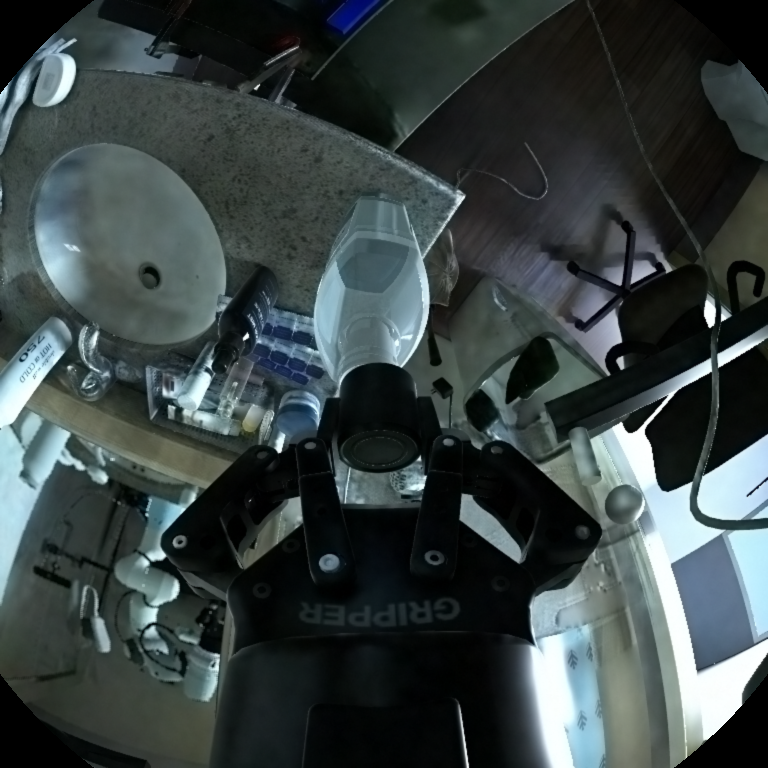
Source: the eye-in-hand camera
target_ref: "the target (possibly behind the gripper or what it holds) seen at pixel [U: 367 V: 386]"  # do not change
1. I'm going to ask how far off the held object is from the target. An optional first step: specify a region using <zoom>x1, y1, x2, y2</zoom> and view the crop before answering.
<zoom>300, 300, 480, 480</zoom>
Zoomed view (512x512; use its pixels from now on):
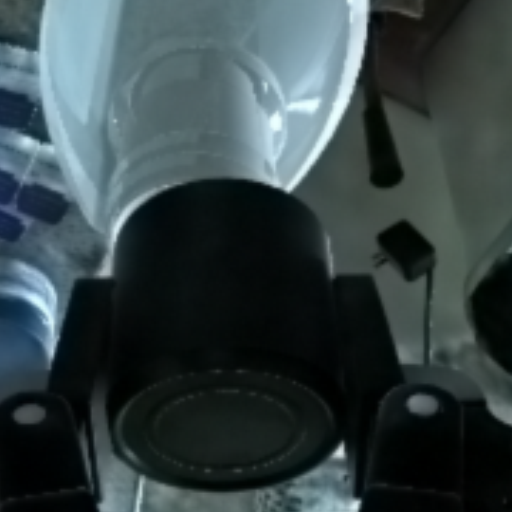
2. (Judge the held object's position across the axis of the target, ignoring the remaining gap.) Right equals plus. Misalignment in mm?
5.5 mm
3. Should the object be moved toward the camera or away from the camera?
away from the camera
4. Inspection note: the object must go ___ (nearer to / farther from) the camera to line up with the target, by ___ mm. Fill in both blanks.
Farther from, 1.7 mm
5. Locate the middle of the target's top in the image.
(193, 245)
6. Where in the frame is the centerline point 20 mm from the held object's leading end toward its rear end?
(223, 337)
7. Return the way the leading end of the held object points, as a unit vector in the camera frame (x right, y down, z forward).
[-0.02, -0.71, 0.71]
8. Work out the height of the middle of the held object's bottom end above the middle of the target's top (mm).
4.9
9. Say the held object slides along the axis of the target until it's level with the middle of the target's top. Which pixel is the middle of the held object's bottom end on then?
(221, 239)
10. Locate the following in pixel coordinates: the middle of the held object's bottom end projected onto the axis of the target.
(192, 262)
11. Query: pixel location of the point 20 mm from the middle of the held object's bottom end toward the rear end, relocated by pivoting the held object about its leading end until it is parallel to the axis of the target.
(222, 335)
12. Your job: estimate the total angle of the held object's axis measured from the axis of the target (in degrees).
1.5
